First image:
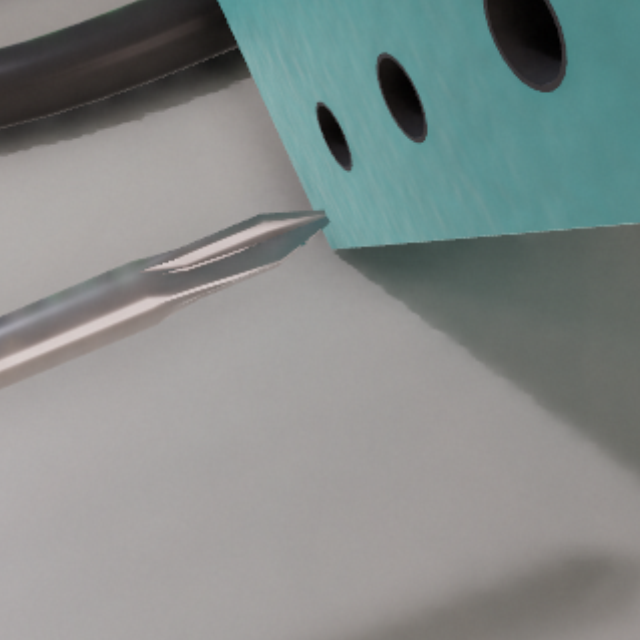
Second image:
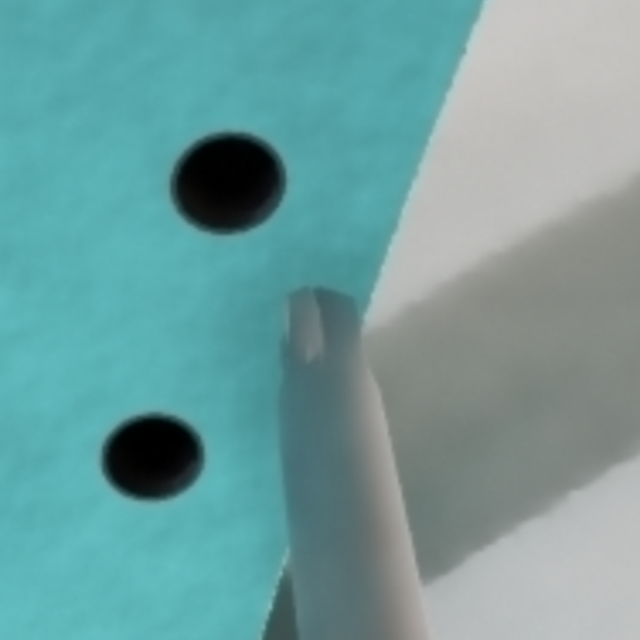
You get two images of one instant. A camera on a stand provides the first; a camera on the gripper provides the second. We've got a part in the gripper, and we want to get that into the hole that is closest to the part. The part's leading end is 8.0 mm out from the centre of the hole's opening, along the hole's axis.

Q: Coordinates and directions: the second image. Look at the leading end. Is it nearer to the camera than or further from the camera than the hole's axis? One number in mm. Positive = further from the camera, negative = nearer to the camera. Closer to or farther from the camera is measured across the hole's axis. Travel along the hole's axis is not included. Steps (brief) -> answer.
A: The second image: leading end at (312, 294), hole at (228, 183)
The first image: leading end at (325, 217), hole at (400, 98)
Let g be the gap along the axis, d the offset away from the second image's camera, and s the offset to the right in the second image
s ≈ 4.8 mm
In the second image it looks 7.6 mm out along the axis: 0.35 g + 0.94 d - 0.06 s = 7.6
In the first image it looks 8.6 mm out along the axis: 0.95 g + 0.29 d - 0.12 s = 8.6
Solving: g = 8.0 mm, d = 5.4 mm
So: 5.4

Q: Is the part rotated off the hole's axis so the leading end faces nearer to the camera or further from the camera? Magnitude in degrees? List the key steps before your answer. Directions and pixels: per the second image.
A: Leading end at (312, 294)
30 mm back along its center line: (346, 534)
If it were straight, that would be at (349, 545)
The difference has a component of 10.9 px nearer to the camera
At about 16.84 px/mm, that's 10.9 / 16.84 = 0.6 mm
Its back end leans asin(0.6 / 30) = 1° that way, so its leading end points further from the camera
So: 1 degree further

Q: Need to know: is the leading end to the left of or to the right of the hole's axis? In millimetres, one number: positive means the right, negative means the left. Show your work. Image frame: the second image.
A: Leading end at (312, 294), hole at (228, 183)
Gap along the axis ≈ 8.0 mm
Pushed straight in, it lands at (306, 247)
Its miss has a component of 72.3 px to the right
Scale that way ≈ 15.14 px/mm
Offset = 72.3 / 15.14 = 4.8 mm
So: 4.8
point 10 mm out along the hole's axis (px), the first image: (278, 151)
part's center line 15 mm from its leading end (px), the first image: (154, 288)
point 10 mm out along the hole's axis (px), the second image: (229, 238)
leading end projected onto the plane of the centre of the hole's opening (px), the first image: (420, 177)

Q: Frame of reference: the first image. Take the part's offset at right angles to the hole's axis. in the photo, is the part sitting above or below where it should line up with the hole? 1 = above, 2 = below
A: 2

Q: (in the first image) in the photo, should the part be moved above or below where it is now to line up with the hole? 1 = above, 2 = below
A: 1

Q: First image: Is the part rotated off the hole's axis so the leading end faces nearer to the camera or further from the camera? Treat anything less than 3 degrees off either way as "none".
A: none
